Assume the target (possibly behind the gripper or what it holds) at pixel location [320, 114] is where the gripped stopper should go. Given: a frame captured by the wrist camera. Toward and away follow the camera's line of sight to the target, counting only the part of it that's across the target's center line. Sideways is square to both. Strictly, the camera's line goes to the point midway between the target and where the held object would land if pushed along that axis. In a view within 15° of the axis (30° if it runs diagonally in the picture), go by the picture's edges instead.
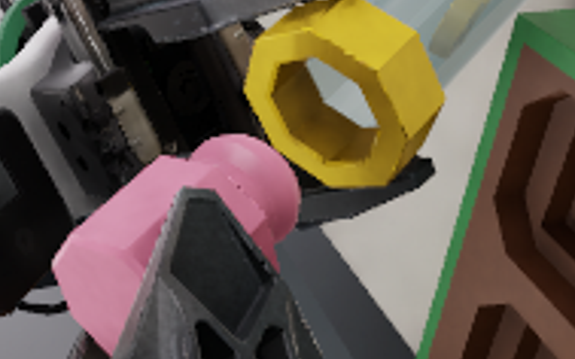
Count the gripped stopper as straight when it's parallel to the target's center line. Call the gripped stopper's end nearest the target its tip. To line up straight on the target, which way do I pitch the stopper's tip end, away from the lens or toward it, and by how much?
Toward the lens, 6°
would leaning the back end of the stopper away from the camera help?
yes
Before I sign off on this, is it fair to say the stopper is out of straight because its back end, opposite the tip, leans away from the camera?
No
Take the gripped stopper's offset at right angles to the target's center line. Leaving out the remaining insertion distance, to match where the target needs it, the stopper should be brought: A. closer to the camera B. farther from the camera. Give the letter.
B
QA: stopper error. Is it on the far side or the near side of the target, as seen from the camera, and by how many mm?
Near side, 2 mm
